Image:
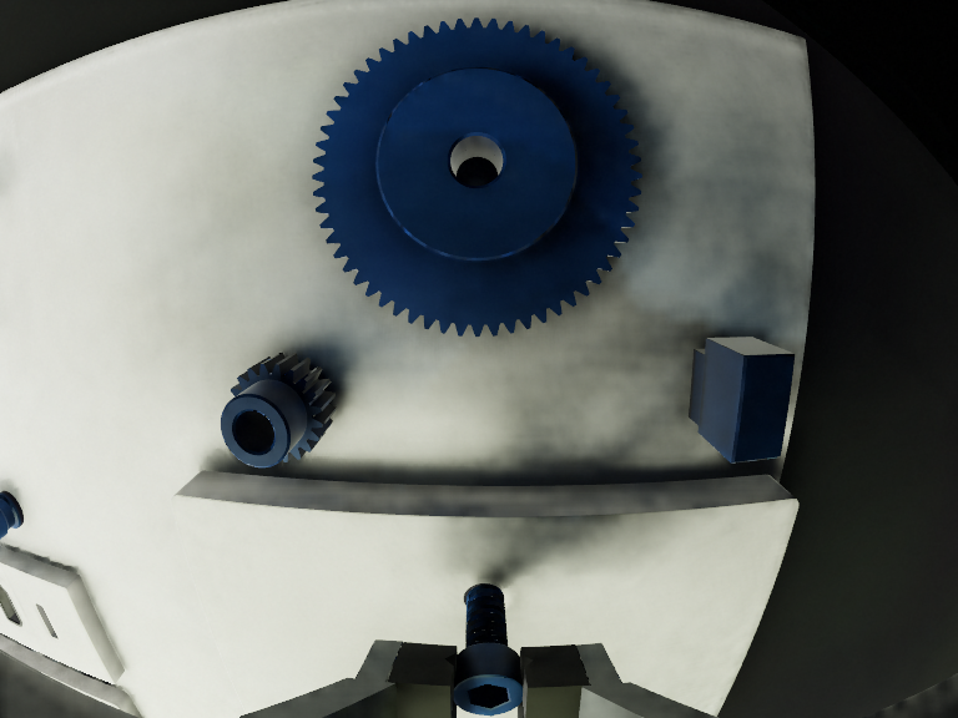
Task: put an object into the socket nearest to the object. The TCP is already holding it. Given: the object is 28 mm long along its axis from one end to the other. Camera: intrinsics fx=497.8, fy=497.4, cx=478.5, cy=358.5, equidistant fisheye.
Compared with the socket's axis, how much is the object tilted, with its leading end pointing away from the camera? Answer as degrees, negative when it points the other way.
0
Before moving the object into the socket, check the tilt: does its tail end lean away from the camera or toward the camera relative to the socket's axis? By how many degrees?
0°
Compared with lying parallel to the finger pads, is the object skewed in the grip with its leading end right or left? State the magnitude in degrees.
left, 2°
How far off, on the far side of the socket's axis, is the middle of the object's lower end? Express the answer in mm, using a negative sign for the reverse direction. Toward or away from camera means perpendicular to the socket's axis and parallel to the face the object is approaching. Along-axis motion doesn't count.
-4.3
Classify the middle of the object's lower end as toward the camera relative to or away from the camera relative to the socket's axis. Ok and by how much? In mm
toward, 4.3 mm
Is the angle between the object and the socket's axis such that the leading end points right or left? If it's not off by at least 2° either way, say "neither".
neither
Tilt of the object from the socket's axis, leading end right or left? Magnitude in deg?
left, 1°
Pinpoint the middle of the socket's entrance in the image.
(484, 598)
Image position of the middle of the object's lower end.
(485, 596)
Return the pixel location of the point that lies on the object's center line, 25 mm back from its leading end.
(488, 684)
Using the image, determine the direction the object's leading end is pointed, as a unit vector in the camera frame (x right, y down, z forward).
[-0.01, -0.23, 0.97]
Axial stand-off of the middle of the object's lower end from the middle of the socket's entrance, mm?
4.3 mm
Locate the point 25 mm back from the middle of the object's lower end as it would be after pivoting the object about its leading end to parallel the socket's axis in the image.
(486, 684)
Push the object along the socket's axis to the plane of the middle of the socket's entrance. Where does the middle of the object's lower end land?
(484, 584)
